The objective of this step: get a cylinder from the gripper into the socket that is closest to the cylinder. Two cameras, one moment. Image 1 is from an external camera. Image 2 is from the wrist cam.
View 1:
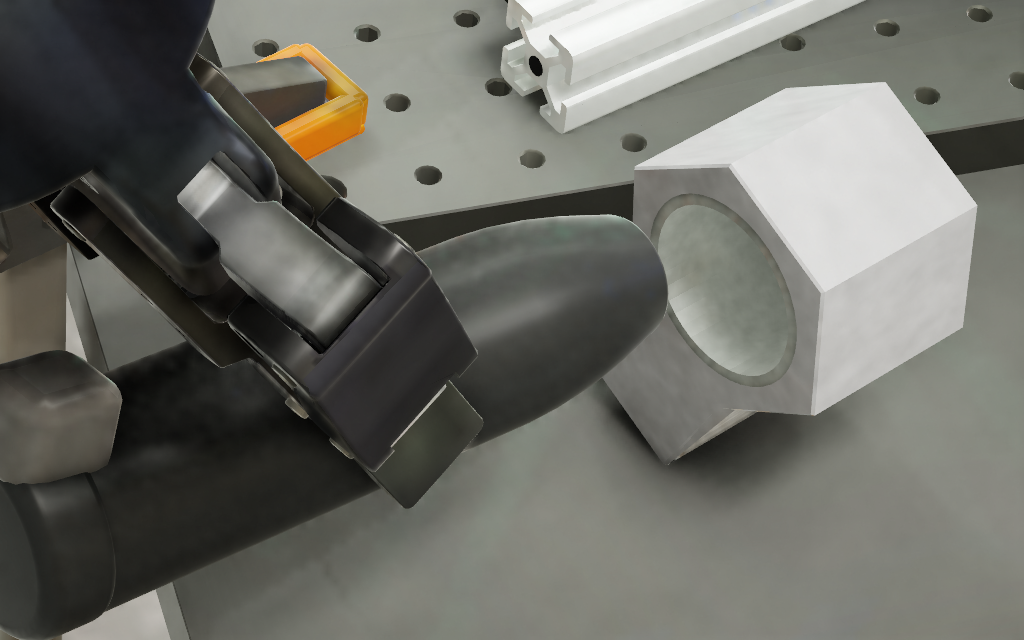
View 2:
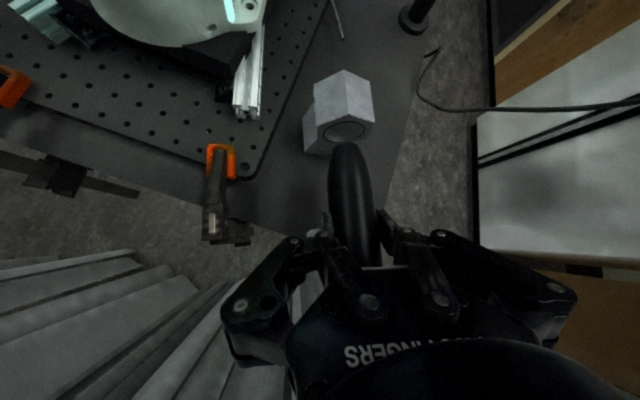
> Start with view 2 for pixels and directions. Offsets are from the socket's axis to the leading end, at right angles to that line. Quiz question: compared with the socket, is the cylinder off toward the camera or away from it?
Toward it
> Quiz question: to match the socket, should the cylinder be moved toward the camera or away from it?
Away from it
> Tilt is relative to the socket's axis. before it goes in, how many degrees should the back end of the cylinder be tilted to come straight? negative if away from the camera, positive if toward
-6°
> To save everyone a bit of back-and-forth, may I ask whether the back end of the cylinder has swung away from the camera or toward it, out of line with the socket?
Toward
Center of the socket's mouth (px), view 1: [721, 291]
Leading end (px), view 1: [630, 272]
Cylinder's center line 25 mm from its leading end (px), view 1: [535, 312]
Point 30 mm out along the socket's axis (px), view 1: [614, 350]
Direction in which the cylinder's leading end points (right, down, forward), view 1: [0.76, -0.32, 0.56]
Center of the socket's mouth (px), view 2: [343, 133]
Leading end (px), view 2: [345, 148]
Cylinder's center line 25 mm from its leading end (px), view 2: [347, 173]
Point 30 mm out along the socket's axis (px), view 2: [346, 160]
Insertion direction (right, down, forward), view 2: [-0.08, -0.98, 0.17]
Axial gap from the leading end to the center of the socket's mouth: 23.4 mm
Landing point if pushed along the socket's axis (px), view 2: [342, 125]
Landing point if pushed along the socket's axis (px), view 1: [715, 226]
